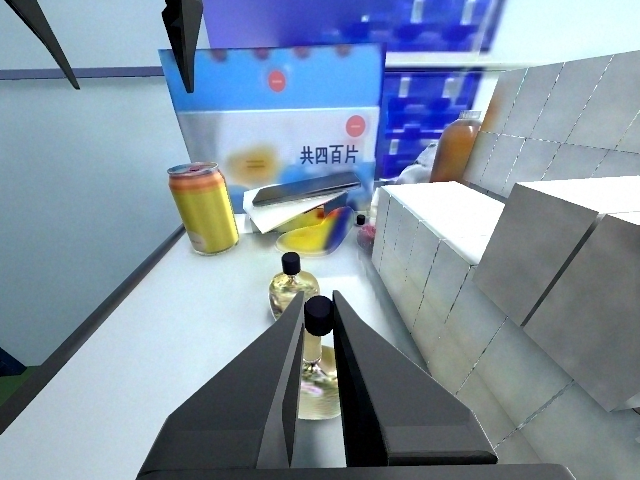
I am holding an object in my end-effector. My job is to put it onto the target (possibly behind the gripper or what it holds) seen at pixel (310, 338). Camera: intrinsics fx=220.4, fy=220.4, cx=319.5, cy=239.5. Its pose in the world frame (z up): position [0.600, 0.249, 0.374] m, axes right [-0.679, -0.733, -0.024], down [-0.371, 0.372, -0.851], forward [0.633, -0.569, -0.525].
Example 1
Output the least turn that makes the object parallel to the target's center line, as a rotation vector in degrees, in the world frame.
[0, 2, 0]
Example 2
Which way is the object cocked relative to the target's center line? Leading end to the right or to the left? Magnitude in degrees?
left, 1°
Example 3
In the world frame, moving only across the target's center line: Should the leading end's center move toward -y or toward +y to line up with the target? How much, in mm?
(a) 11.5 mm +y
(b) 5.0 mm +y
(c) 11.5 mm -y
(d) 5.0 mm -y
b
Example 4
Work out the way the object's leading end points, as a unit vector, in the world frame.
[0.03, 0.00, -1.00]
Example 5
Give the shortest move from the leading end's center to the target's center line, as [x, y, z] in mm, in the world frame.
[1.9, 5.0, 0.0]
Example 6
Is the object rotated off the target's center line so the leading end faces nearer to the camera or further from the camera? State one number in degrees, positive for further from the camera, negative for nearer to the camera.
1
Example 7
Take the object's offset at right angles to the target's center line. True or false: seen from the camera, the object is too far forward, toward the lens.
False
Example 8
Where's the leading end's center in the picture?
(319, 323)
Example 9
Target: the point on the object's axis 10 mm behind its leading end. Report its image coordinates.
(319, 310)
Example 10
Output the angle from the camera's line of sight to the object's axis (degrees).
36°
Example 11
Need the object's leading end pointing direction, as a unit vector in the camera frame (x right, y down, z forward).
[0.00, 0.84, 0.55]
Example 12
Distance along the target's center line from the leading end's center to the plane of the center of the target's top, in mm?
8.8 mm
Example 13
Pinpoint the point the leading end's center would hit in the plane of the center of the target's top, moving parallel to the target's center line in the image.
(319, 334)
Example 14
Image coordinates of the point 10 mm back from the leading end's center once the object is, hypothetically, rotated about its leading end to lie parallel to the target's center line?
(318, 310)
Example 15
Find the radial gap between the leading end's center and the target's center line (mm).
5.3 mm
